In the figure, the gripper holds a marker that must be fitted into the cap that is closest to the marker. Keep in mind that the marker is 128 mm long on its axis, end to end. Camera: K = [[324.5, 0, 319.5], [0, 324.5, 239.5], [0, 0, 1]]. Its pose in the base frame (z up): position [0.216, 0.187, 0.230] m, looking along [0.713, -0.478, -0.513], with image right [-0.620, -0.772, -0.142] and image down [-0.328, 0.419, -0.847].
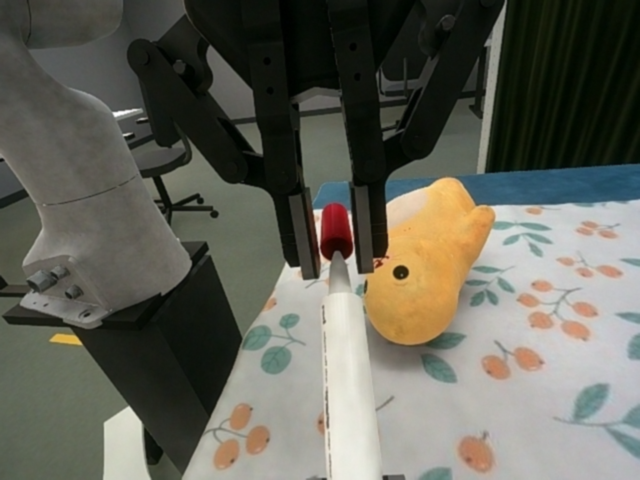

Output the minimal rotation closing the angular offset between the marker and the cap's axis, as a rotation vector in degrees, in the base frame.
[13, 16, 1]

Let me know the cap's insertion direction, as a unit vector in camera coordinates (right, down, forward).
[0.01, -0.52, 0.85]

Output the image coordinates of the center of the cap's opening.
(336, 249)

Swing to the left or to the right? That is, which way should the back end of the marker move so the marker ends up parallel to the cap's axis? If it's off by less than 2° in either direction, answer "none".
none

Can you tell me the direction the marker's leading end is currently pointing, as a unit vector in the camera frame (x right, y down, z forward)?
[-0.03, -0.79, 0.61]

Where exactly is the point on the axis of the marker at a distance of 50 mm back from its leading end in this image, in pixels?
(345, 359)

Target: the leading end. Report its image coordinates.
(337, 252)

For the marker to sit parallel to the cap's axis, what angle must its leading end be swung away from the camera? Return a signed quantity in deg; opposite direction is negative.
21

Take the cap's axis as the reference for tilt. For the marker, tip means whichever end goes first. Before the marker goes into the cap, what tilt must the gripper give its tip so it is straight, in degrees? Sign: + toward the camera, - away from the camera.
-21°

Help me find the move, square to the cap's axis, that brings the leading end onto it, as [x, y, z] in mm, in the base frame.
[0.1, 0.1, -0.5]

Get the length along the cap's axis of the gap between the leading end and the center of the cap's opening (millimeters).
3 mm
